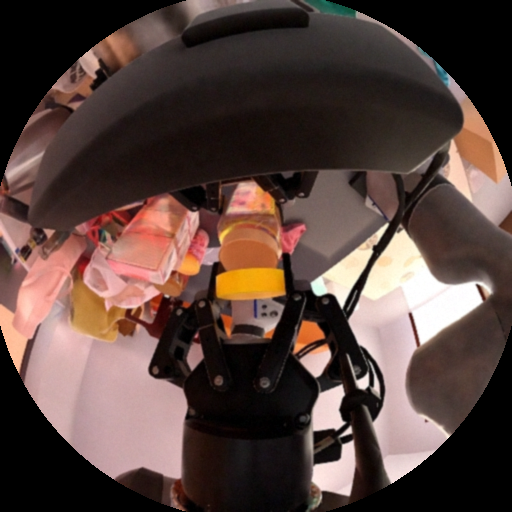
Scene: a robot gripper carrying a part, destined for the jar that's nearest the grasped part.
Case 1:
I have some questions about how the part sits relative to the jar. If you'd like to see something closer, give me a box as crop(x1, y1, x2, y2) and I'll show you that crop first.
crop(190, 200, 320, 330)
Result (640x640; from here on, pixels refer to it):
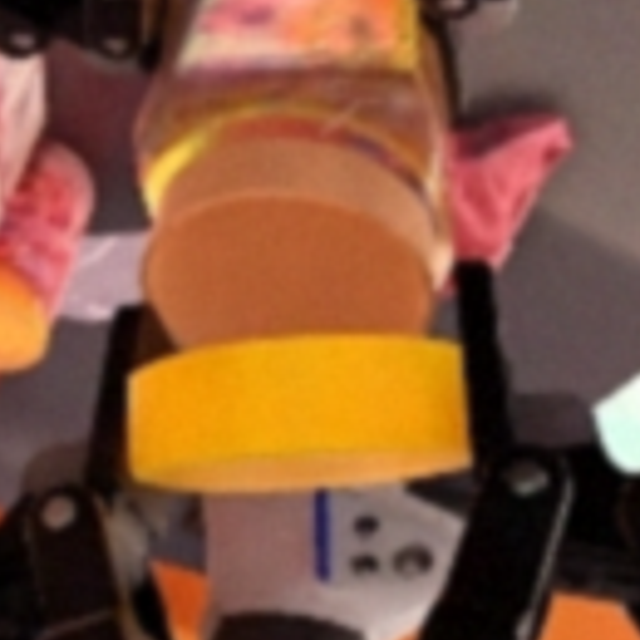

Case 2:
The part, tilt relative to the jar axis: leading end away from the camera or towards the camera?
towards

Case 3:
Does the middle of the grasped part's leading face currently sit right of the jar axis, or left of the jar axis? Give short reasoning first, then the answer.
Leading end at (304, 380), jar at (286, 301)
Gap along the axis ≈ 17.4 mm
Pushed straight on, it lands at (313, 301)
Its miss has a component of 27.1 px right
Scale that way ≈ 5.57 px/mm
Offset = 27.1 / 5.57 = 4.9 mm
Final answer: right

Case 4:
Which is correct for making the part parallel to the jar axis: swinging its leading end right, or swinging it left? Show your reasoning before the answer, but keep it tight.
Leading end at (304, 380)
10 mm back along its center line: (308, 439)
If it were straight, that would be at (299, 430)
The difference has a component of 10.7 px right
At about 6.15 px/mm, that's 10.7 / 6.15 = 1.7 mm
Its back end leans asin(1.7 / 10) = 10° that way, so its leading end points left
Final answer: right

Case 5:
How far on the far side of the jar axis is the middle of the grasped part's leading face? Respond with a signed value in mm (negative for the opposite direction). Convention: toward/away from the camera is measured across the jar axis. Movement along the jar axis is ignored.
-0.9

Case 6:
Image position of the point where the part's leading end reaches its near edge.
(329, 335)

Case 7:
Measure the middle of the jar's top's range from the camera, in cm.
16.2 cm

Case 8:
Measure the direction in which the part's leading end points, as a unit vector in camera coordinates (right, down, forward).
[-0.07, -0.95, 0.31]

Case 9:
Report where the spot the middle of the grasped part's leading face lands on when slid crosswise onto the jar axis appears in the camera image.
(275, 379)
